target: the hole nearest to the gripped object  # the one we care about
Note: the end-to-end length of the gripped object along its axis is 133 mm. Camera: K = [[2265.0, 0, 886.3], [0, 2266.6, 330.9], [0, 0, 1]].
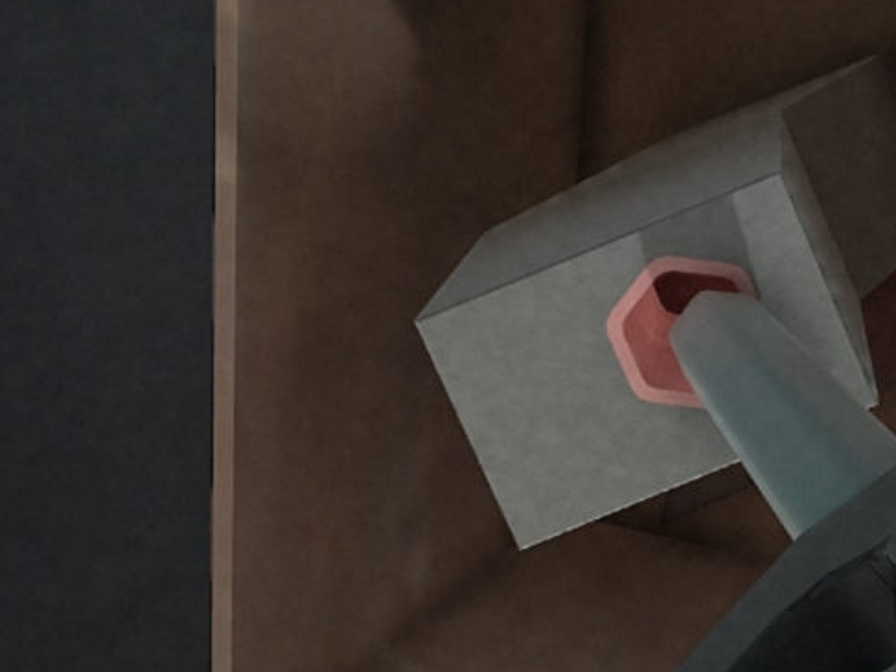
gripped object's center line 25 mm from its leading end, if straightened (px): (712, 408)
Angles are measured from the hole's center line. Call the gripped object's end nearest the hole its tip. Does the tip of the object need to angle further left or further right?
Further right
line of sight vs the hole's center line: 12°
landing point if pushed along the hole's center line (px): (720, 335)
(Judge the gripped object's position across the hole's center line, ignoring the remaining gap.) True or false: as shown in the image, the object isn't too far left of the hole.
True
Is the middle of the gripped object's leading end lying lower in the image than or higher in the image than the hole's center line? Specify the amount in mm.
0.2 mm lower
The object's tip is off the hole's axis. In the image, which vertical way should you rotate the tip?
Up
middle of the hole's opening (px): (690, 333)
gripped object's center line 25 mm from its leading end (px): (766, 394)
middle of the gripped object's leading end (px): (720, 338)
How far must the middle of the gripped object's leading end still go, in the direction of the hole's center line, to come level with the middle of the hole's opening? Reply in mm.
Hard to tell from nearly end-on: probably 0 to 10 mm. A side view would settle it.
